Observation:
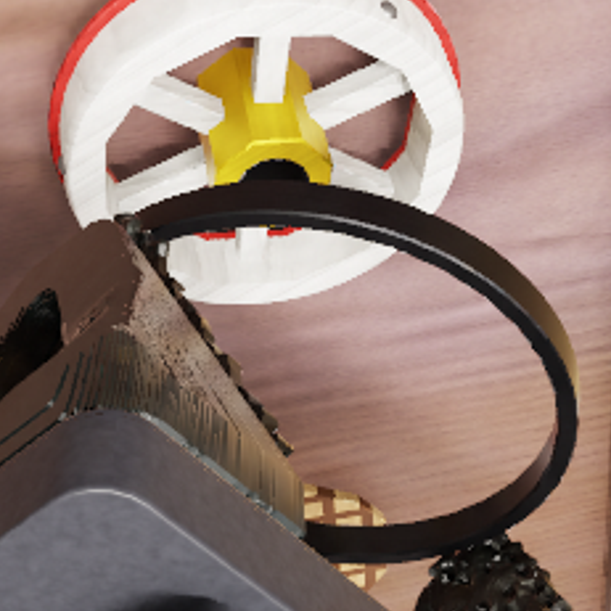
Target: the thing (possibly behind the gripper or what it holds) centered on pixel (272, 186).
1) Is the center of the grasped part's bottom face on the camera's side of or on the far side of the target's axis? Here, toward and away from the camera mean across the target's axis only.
camera's side
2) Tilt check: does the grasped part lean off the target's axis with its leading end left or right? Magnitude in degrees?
right, 19°
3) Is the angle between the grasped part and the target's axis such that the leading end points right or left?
right
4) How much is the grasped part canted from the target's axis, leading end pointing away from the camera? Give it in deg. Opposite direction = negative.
5
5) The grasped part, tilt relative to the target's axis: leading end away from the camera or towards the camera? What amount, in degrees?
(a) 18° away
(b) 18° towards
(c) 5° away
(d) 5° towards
c
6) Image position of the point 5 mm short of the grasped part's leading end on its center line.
(308, 406)
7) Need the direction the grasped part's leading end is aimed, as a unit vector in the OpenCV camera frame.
[0.17, -0.73, 0.66]
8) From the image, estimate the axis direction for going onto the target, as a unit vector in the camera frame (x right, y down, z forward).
[-0.17, -0.75, 0.64]
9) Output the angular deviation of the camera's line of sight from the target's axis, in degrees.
44°
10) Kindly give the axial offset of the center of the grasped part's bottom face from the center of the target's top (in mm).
44.8 mm
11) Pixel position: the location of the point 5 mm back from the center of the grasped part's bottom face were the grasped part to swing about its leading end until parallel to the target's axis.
(321, 407)
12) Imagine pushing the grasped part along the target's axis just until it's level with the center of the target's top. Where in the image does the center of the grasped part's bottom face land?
(263, 162)
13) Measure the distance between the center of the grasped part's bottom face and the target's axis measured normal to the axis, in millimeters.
5.6 mm
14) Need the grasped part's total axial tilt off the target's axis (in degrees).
20°
